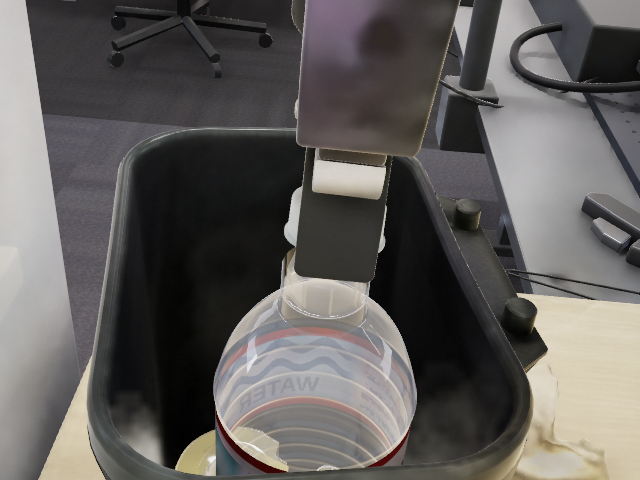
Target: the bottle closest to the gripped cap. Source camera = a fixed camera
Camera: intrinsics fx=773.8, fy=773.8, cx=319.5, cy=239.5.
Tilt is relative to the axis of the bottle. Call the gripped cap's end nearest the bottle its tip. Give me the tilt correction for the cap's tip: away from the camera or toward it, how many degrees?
Away from the camera, 12°

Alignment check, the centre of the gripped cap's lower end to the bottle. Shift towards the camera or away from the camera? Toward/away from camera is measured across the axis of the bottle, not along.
towards

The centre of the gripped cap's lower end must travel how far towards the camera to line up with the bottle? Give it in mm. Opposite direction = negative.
9.2

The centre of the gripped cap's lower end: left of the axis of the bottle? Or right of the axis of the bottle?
right

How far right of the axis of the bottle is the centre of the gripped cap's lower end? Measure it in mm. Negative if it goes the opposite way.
1.4

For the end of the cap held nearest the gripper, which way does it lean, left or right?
right

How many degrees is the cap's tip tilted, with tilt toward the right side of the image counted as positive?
-2°
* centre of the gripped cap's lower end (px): [334, 237]
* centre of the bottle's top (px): [326, 266]
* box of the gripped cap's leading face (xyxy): [284, 217, 384, 259]
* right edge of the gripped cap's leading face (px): [384, 244]
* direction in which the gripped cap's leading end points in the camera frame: [-0.12, 0.91, 0.40]
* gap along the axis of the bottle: 3.5 mm
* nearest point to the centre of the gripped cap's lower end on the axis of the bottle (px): [327, 255]
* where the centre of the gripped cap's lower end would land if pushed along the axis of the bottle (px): [333, 247]
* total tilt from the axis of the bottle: 12°
